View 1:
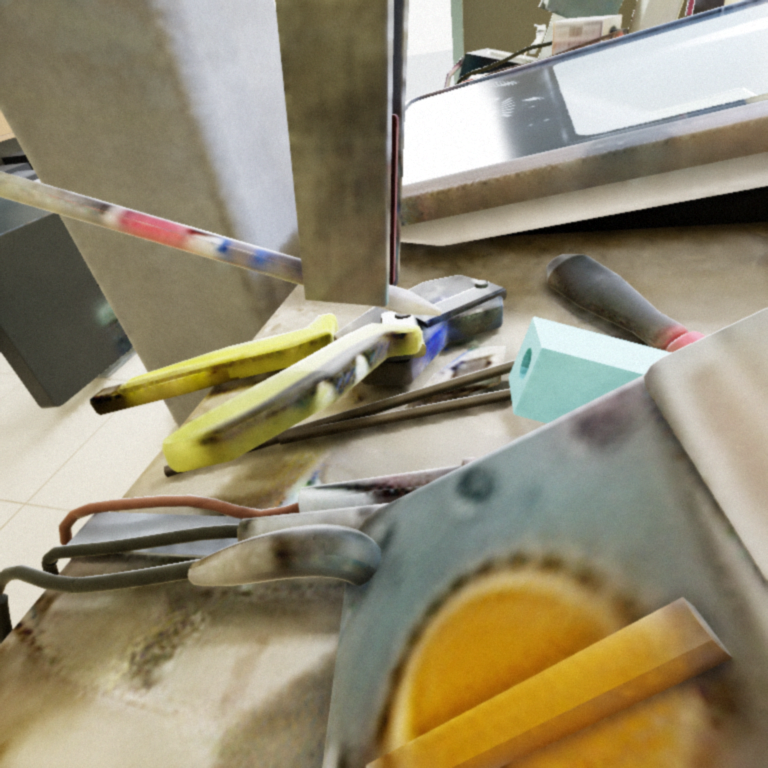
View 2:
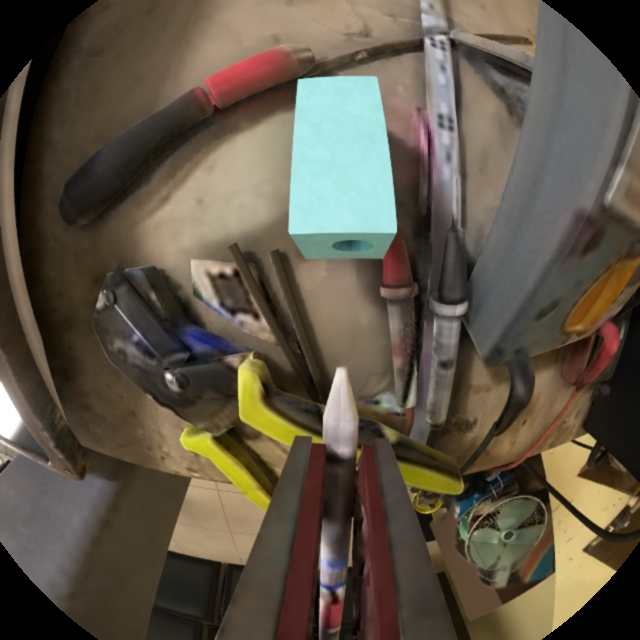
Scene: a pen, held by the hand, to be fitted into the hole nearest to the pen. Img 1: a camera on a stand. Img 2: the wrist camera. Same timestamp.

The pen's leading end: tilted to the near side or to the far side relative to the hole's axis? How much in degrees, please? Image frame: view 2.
1° to the far side
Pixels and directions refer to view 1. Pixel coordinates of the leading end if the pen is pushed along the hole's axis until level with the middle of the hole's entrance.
(534, 337)
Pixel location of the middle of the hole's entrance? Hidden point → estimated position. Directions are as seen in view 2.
(352, 246)
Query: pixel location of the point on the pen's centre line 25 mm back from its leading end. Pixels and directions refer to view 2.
(338, 476)
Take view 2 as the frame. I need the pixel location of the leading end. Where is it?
(341, 366)
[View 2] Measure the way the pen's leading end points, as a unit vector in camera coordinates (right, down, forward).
[0.01, -1.00, 0.05]
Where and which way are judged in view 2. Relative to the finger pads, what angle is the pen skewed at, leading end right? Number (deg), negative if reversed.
-2
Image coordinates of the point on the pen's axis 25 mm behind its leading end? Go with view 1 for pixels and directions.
(356, 288)
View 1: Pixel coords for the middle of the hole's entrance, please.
(525, 363)
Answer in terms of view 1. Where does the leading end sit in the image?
(441, 313)
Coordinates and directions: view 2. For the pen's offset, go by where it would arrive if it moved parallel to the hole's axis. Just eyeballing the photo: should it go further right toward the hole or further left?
It should go further right.
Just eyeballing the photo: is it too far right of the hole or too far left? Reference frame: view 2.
It's too far left.
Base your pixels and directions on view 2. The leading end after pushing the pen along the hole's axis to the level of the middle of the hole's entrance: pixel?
(341, 235)
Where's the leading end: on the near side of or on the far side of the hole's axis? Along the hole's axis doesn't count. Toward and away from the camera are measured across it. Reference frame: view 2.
Near side
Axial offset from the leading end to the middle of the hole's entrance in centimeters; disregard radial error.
2.7 cm
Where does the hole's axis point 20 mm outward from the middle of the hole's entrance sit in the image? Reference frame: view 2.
(352, 332)
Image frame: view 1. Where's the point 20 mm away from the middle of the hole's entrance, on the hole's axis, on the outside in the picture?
(457, 345)
